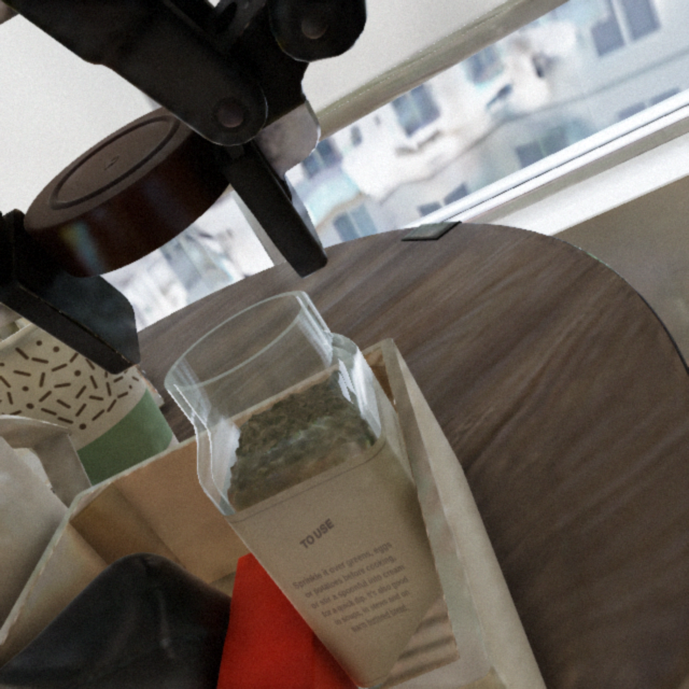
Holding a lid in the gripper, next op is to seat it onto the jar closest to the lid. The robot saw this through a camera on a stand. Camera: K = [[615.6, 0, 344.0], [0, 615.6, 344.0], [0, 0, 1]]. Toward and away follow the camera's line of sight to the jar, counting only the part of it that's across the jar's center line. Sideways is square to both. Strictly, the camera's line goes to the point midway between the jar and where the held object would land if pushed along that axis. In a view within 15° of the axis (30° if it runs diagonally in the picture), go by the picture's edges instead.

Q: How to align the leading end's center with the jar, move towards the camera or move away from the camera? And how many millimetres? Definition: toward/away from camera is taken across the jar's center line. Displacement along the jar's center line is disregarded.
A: towards, 5.1 mm
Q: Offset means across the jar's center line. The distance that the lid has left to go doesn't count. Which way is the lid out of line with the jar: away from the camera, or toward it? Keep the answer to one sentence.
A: It is out of line away from the camera.
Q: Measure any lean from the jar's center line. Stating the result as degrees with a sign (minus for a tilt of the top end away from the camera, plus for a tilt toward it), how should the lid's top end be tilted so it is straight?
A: -16°
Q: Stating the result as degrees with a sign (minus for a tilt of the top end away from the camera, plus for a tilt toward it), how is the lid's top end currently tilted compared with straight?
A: +16°
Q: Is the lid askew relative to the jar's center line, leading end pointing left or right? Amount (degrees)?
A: right, 4°
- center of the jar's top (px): (236, 338)
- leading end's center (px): (150, 208)
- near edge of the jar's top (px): (251, 360)
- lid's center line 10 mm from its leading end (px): (120, 169)
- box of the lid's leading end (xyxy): [64, 147, 239, 277]
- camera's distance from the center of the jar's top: 14.3 cm
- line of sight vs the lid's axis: 72°
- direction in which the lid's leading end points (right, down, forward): [0.42, 0.67, 0.61]
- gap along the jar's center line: 33.4 mm
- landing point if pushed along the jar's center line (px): (234, 332)
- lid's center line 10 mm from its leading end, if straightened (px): (122, 166)
